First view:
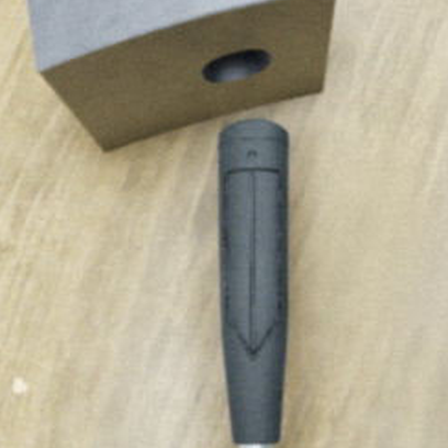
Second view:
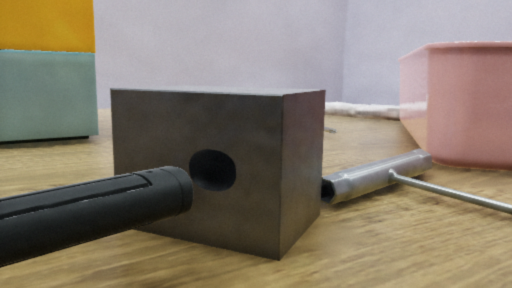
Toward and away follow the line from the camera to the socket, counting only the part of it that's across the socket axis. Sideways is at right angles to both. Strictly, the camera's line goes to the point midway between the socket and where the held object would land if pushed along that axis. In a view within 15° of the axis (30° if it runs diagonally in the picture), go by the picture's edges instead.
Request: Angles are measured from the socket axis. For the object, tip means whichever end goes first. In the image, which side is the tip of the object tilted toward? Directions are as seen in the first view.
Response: Right
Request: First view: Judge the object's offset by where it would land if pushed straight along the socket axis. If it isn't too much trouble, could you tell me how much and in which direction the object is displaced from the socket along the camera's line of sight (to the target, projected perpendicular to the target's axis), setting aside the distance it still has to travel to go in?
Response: 1.7 mm away from the camera
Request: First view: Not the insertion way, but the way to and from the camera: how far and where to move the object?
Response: 1.7 mm closer to the camera
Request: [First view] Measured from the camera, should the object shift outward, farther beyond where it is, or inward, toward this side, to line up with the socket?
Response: Inward
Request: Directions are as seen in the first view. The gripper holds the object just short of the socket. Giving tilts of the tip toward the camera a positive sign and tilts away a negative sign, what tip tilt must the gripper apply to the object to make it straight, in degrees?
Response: +2°
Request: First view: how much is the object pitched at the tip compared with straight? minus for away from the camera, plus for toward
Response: -2°
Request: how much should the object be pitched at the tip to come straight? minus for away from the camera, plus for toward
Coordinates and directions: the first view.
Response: +2°
